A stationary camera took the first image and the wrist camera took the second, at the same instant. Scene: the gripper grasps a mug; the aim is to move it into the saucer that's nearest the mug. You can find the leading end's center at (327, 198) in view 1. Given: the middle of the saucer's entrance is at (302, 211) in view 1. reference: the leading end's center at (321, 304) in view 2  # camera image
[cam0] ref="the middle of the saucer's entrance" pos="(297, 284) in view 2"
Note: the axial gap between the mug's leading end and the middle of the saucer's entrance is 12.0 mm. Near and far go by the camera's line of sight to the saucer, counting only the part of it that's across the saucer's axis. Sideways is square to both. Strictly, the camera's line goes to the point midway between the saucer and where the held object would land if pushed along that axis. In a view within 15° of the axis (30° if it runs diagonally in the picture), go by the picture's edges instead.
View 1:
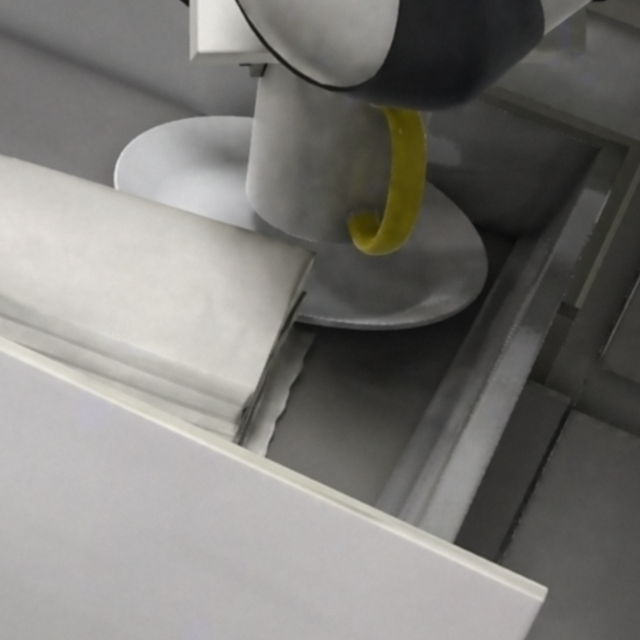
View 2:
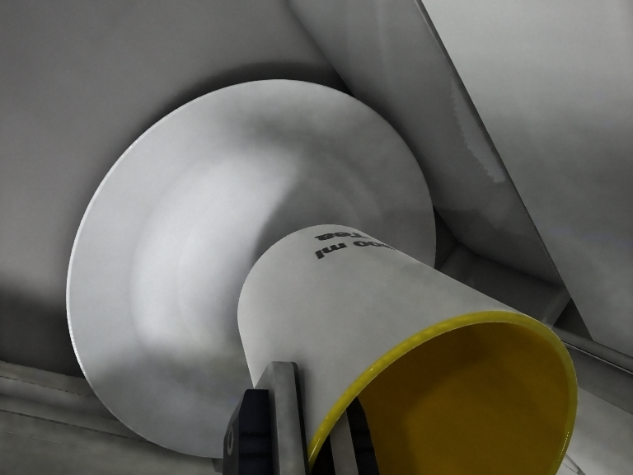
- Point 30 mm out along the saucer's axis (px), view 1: (319, 159)
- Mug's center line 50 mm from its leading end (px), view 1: (342, 109)
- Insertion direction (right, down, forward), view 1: [-0.21, 0.80, 0.56]
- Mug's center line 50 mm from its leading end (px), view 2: (369, 363)
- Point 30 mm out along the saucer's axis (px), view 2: (328, 308)
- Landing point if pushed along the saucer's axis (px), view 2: (309, 295)
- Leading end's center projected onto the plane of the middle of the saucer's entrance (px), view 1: (320, 219)
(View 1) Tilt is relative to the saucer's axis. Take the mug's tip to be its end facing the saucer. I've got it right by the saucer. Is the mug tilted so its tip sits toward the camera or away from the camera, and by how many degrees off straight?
Tip away from the camera, 6°
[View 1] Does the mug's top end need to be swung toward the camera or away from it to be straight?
The top end needs to be swung away from the camera.
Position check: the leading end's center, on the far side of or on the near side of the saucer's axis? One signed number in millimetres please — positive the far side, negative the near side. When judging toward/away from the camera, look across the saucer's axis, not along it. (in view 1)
-2.1
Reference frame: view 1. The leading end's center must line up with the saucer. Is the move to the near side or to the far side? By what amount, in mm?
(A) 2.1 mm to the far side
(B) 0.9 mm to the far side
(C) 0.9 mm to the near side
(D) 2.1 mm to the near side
A
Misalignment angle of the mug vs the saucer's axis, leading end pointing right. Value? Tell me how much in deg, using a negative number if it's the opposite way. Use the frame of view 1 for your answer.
7
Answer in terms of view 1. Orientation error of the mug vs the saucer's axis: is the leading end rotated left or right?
Right
